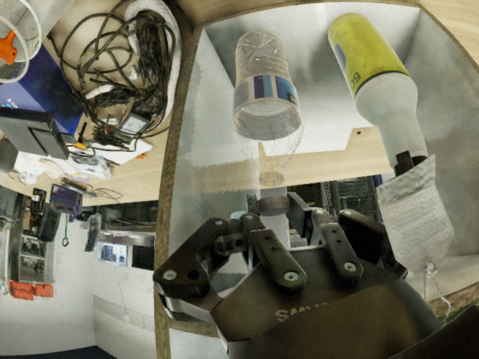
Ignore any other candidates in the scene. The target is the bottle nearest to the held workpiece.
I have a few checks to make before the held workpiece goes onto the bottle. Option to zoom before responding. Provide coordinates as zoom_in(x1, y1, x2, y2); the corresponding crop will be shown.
zoom_in(220, 140, 320, 240)
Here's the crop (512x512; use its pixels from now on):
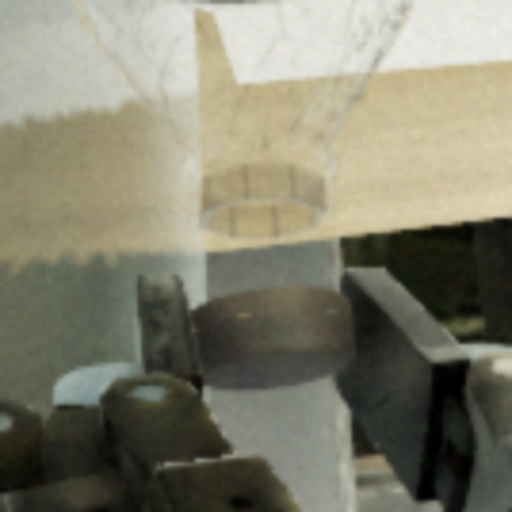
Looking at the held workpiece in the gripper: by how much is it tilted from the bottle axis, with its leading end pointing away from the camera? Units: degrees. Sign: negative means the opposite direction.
2.3
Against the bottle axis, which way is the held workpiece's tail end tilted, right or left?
right
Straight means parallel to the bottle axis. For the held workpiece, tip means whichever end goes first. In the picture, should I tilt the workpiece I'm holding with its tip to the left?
No
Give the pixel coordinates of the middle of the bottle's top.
(262, 220)
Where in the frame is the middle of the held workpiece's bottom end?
(266, 313)
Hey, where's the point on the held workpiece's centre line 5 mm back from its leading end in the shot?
(269, 344)
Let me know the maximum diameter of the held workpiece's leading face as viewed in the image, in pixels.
169 px
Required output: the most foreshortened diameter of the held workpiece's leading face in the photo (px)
49 px
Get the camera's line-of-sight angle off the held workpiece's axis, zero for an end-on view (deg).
73.4 degrees
